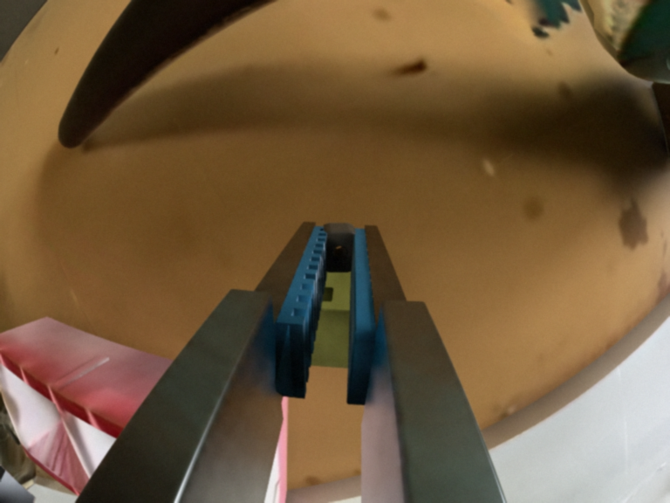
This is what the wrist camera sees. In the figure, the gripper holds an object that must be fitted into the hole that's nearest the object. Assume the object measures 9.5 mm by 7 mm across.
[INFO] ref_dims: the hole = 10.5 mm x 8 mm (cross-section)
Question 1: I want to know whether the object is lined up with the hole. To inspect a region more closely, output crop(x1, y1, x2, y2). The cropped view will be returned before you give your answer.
crop(250, 190, 430, 370)
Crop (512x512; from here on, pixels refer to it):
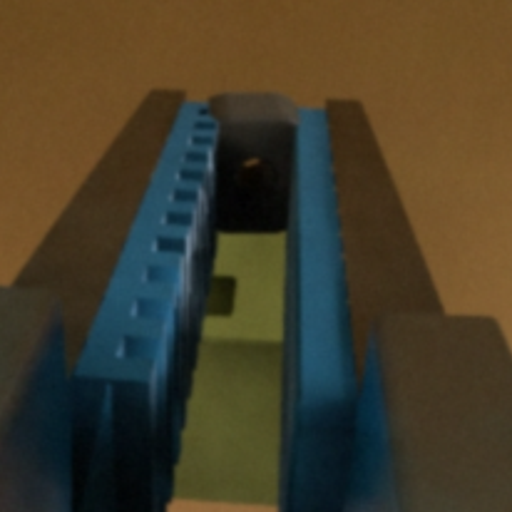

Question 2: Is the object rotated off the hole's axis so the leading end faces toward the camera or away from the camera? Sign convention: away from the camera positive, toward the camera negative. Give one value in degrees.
-2

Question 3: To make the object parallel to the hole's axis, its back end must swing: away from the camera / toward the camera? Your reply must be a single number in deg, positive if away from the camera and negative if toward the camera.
-2

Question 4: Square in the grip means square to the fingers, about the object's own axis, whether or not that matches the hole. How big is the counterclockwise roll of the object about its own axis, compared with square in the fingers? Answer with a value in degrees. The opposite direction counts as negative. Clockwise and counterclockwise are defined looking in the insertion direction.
8

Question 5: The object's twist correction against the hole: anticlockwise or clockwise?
The twist correction is clockwise.

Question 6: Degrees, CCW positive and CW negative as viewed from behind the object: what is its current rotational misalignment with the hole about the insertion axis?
8°

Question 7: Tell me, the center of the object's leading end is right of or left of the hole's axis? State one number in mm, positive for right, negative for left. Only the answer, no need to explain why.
6.2

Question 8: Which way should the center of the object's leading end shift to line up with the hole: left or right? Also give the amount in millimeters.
6.2 mm left

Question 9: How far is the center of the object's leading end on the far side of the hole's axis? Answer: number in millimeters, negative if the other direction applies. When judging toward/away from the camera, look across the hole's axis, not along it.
-6.2

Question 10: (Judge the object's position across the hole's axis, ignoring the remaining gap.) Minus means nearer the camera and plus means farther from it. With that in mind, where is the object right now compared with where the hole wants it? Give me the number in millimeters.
-6.2 mm

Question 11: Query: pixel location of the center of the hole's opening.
(189, 293)

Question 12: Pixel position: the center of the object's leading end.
(248, 218)

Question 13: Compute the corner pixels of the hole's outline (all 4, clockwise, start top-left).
(150, 270), (237, 276), (232, 317), (139, 310)

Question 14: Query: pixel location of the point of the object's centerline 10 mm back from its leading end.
(252, 127)

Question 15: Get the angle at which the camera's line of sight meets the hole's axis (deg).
54

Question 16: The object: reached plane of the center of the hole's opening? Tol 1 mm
No

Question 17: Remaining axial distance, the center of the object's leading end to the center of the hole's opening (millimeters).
14.0 mm

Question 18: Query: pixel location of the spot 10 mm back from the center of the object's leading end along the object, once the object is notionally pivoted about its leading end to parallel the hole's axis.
(251, 129)

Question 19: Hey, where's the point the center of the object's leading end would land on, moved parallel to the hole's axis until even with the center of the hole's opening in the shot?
(244, 327)
